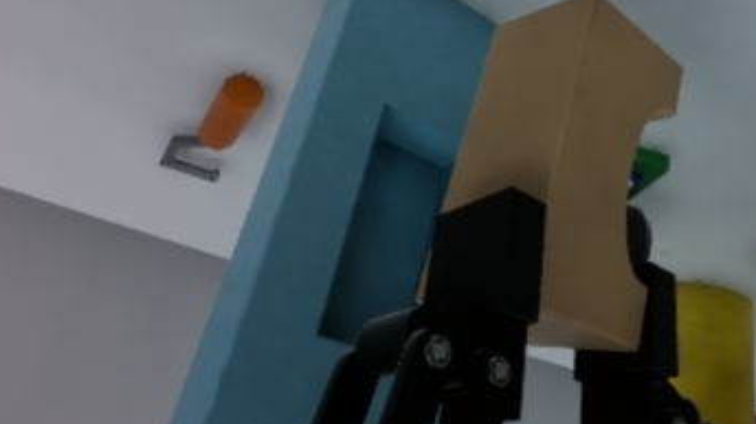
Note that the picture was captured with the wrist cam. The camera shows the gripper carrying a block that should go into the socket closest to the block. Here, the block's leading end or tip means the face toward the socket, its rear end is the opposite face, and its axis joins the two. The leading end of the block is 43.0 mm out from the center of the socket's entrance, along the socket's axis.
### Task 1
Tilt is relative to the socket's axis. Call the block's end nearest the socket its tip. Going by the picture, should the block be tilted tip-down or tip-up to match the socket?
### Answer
tip-down
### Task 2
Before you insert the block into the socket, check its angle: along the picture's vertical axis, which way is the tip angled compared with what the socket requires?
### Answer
Up
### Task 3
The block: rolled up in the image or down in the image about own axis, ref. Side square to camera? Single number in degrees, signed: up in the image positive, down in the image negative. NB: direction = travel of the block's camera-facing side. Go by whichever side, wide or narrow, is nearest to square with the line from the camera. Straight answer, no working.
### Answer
+31
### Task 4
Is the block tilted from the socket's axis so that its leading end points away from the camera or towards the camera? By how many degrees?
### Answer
0 degrees
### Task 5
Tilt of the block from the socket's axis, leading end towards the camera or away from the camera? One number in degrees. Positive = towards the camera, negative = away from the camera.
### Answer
0
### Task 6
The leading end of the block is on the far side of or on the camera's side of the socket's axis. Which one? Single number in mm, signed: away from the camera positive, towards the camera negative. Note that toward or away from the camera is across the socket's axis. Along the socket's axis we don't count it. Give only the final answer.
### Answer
-2
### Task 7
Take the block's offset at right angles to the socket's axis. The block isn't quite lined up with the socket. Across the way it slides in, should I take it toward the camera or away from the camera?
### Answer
away
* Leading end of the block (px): (510, 183)
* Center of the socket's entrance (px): (407, 231)
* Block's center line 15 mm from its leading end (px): (562, 174)
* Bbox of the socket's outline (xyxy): [315, 102, 477, 369]
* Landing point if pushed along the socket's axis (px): (400, 228)
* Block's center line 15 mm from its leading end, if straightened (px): (559, 163)
